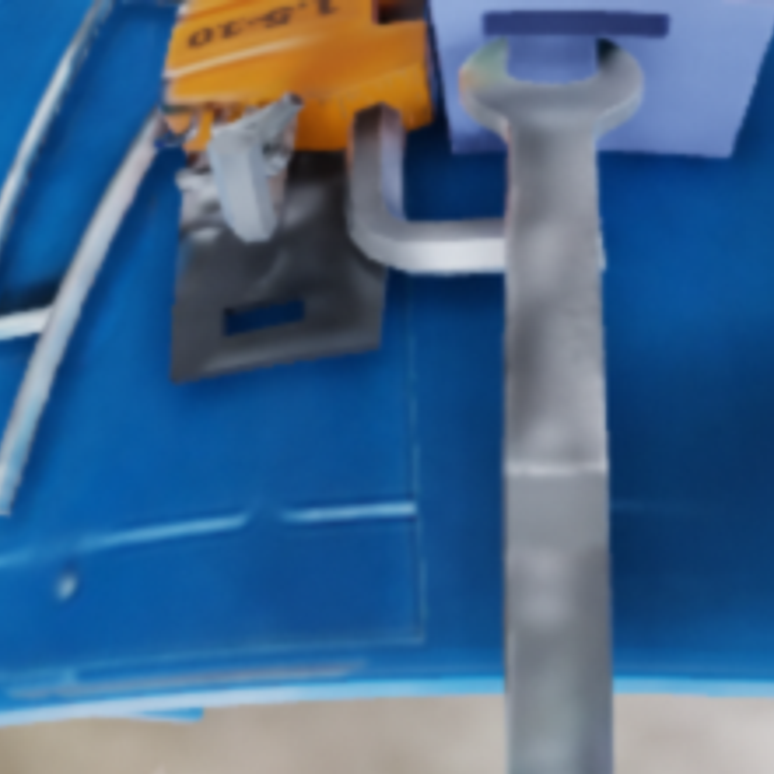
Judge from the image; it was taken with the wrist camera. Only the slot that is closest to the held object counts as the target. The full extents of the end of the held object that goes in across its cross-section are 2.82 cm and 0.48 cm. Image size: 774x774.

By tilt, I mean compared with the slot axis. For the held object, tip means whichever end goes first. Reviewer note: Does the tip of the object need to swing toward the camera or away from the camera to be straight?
The tip needs to swing 7° toward the camera.
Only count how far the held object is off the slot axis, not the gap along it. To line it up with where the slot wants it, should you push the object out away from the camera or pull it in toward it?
Pull in
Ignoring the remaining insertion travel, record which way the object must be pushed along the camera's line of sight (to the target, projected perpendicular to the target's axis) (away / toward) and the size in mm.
Toward, 5.0 mm
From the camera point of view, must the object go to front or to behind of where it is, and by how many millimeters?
To front, 5.0 mm
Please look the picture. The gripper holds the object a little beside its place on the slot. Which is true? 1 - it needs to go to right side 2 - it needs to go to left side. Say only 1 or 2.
1
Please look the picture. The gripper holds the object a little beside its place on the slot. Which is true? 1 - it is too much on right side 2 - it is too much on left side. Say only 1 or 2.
2
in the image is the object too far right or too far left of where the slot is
too far left
